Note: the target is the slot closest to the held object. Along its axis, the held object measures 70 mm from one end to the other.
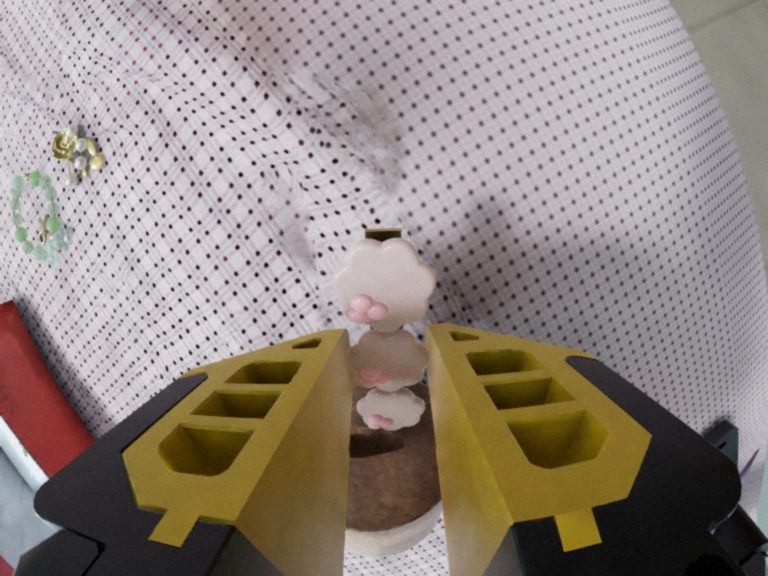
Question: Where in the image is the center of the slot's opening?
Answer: (368,442)

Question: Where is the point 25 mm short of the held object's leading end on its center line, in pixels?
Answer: (389,383)

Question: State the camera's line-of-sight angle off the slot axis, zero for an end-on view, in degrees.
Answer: 25

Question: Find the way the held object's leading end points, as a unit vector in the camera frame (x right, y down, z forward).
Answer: [0.04, 0.74, 0.67]

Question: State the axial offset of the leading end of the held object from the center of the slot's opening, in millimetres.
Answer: 2.7

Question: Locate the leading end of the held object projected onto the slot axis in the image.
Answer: (367,438)

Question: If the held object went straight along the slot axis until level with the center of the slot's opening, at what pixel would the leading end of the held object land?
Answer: (392,431)

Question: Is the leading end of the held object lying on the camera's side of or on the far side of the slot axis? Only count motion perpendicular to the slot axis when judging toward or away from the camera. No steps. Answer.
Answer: Far side

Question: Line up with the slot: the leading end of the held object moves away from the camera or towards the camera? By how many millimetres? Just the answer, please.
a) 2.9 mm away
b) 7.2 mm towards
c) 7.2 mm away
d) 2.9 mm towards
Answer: d
